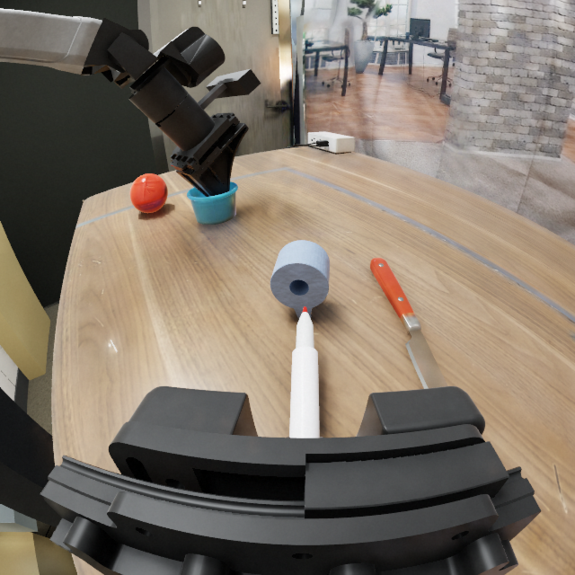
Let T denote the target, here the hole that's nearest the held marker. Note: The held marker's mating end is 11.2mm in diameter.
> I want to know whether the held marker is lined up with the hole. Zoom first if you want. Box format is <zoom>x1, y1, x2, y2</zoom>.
<zoom>260, 270, 360, 370</zoom>
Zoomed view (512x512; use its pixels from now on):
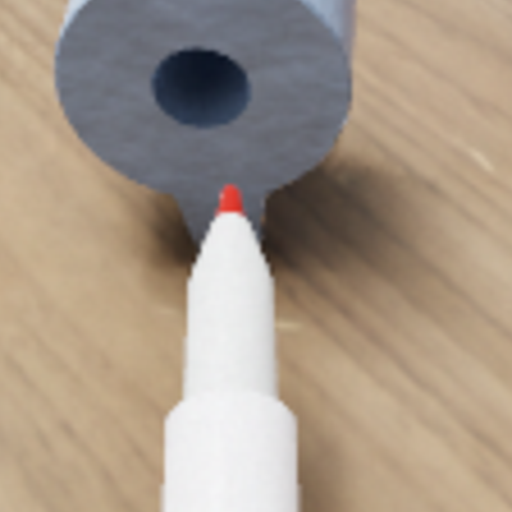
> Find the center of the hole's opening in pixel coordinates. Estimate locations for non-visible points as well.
[201, 88]
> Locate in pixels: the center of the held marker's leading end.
[230, 186]
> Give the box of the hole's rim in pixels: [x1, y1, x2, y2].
[151, 48, 250, 127]
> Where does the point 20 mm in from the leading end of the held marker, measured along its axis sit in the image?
[230, 303]
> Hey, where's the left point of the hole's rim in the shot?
[151, 80]
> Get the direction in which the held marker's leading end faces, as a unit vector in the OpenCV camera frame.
[0.04, -0.71, 0.70]
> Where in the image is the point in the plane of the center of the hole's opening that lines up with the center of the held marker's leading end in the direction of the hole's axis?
[241, 108]
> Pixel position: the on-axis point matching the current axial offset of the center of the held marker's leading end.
[187, 166]
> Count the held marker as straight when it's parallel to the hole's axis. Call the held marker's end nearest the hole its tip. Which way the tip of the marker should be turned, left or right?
It should be turned to the right.
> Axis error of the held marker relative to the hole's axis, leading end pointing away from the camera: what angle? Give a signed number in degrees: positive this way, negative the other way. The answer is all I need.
-7
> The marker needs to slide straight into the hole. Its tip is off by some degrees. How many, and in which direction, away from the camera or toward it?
7 degrees, toward the camera.
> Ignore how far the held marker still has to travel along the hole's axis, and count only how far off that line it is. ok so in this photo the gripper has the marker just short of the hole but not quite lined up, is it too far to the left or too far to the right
too far to the right
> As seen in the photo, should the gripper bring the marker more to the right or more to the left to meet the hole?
It should bring it more to the left.
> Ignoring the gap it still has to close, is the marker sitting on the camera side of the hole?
No
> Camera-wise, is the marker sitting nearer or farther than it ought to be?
farther
